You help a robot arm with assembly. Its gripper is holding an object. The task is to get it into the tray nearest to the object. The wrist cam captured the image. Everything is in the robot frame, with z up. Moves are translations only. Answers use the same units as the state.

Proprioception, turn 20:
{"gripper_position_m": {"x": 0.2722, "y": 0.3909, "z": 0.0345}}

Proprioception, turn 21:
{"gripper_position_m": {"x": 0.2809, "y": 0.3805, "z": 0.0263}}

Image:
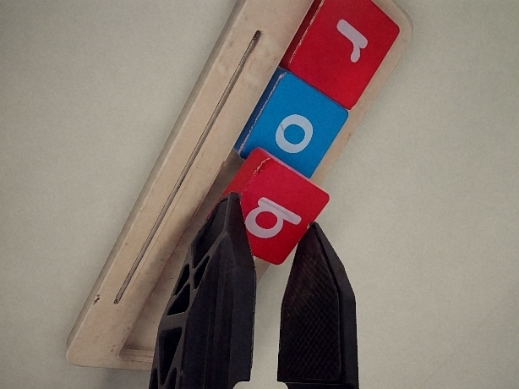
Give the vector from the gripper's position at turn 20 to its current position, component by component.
{"x": 0.0087, "y": -0.0104, "z": -0.0082}
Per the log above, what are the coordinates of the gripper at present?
{"x": 0.2809, "y": 0.3805, "z": 0.0263}
